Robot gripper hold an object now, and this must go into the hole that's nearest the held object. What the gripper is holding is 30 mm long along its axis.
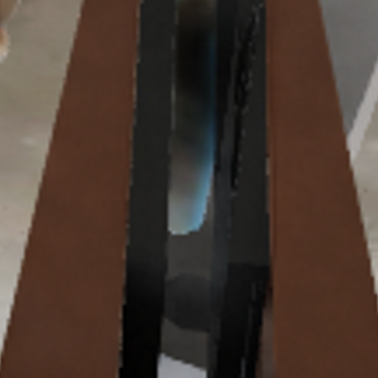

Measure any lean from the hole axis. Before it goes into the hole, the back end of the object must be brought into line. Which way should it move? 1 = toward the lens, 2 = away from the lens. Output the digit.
1

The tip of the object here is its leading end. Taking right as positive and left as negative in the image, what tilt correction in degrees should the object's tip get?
-2°

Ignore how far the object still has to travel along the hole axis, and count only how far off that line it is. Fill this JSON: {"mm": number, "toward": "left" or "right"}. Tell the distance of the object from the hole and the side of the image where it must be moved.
{"mm": 2.5, "toward": "right"}

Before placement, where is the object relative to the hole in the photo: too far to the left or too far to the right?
It's too far to the left.

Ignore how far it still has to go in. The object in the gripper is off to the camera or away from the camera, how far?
Away from the camera, 5.4 mm.
